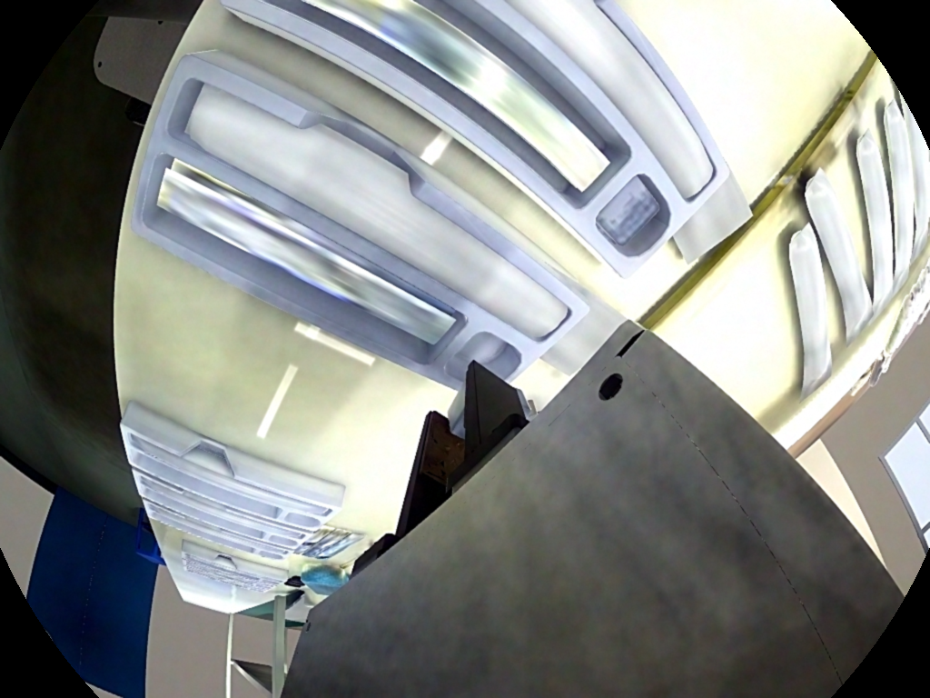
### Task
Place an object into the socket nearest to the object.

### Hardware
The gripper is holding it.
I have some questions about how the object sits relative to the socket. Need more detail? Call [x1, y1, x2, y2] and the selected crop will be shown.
[410, 250, 610, 450]
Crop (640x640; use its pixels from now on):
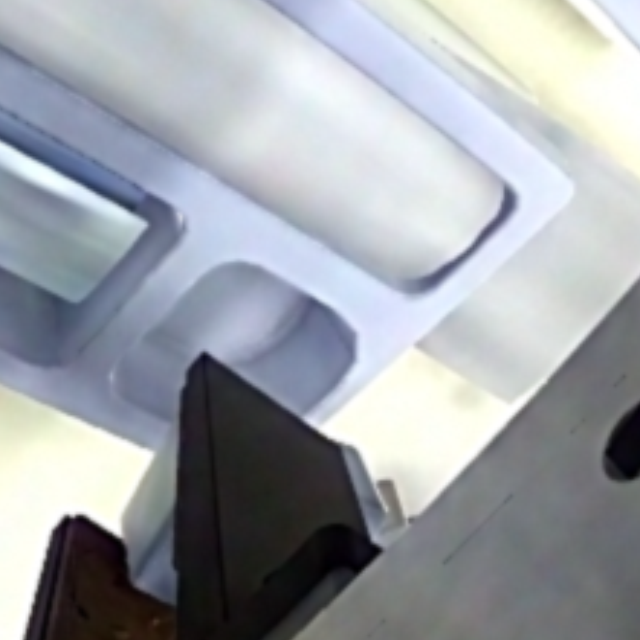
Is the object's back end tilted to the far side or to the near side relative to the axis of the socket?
Near side
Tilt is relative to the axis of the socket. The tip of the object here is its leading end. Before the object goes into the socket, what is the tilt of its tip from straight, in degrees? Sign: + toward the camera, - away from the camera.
-10.9°
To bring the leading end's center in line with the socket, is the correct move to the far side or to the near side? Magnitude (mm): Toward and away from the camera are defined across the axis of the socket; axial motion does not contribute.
Far side, 4.3 mm
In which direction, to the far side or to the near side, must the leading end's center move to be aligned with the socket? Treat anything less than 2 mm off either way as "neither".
Far side
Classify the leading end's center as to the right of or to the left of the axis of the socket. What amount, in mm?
Left, 4.2 mm
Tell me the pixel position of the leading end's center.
[238, 485]
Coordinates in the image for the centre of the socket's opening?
[235, 363]
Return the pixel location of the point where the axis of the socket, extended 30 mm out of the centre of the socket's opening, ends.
[266, 490]
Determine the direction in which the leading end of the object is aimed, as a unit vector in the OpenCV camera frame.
[-0.14, -0.49, 0.86]
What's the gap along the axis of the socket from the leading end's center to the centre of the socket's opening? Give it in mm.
31.0 mm
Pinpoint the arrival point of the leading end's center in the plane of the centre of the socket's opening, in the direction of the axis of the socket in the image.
[209, 351]
